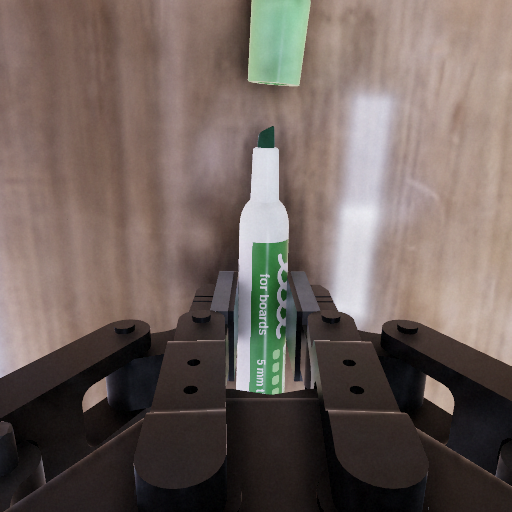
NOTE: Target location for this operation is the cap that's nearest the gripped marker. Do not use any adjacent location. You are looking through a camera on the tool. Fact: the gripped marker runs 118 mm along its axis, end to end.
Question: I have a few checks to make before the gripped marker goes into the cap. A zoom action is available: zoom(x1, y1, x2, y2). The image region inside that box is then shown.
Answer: zoom(150, 50, 340, 240)
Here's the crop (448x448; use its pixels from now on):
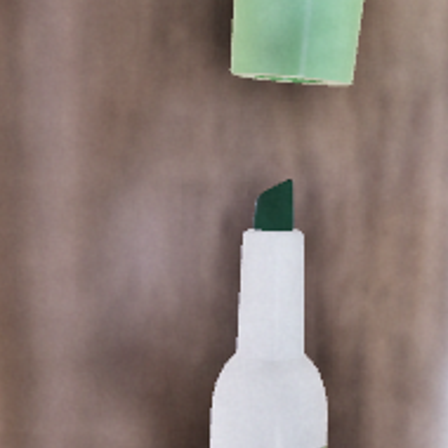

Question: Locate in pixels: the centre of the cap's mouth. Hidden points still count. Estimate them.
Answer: (291, 79)

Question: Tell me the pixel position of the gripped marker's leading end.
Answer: (281, 178)

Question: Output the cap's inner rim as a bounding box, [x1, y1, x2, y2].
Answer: [254, 75, 328, 83]

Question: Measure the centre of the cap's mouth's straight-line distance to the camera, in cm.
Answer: 14.6 cm

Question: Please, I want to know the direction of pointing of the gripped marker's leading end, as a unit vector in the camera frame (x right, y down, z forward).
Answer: [0.02, -0.95, -0.30]

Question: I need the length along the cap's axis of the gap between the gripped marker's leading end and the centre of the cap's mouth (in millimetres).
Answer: 12.2 mm

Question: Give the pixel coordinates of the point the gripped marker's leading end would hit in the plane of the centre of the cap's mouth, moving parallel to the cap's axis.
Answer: (290, 78)

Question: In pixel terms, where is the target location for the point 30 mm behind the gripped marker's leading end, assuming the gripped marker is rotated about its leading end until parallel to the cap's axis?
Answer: (260, 403)

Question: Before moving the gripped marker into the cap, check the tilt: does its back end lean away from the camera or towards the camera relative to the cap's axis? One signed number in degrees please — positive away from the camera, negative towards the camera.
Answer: -1

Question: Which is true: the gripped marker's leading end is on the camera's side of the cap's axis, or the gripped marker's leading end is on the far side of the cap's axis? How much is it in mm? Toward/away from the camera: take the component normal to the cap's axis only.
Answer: Can't tell exactly from this view: probably between 6.0 mm to the camera's side and 18.0 mm to the far side. A closer look or another angle would help.

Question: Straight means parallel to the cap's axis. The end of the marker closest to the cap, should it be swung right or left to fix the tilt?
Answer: It should be swung right.

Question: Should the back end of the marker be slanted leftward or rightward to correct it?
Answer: It should be slanted leftward.
